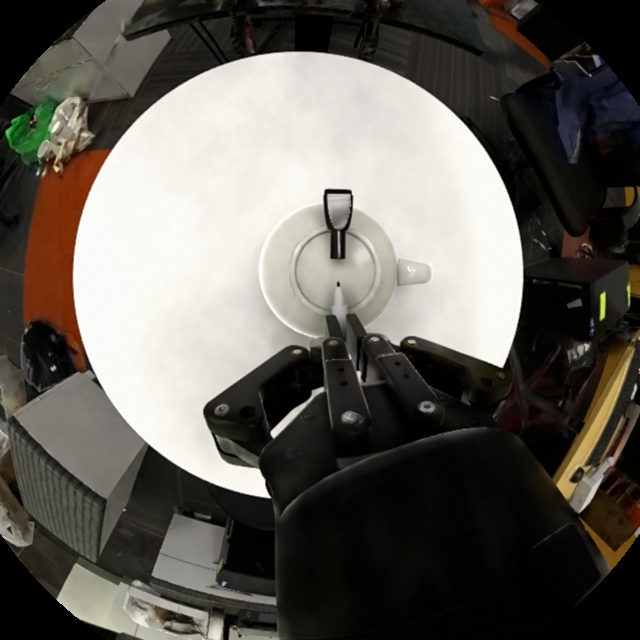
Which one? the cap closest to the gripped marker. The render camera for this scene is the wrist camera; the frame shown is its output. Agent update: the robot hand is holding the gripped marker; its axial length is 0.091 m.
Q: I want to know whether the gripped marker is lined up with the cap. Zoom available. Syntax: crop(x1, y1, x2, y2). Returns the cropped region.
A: crop(300, 240, 400, 340)
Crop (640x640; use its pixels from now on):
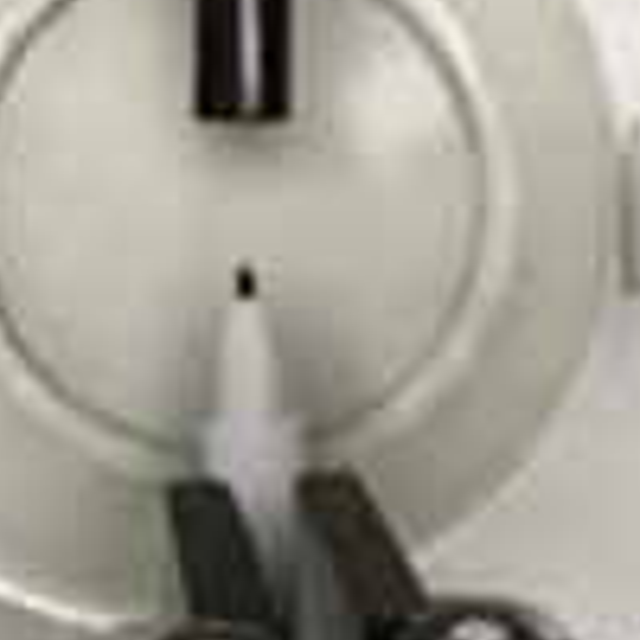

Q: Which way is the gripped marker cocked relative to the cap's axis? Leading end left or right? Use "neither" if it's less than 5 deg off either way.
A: neither

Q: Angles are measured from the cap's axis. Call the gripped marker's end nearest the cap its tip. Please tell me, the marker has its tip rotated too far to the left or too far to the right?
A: Too far to the left.
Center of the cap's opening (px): [242, 123]
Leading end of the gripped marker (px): [243, 259]
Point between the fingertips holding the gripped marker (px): [255, 562]
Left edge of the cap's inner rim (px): [205, 122]
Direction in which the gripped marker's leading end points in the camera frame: [-0.06, -0.99, -0.14]
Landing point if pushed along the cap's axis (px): [245, 122]
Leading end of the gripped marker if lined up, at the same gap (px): [241, 258]
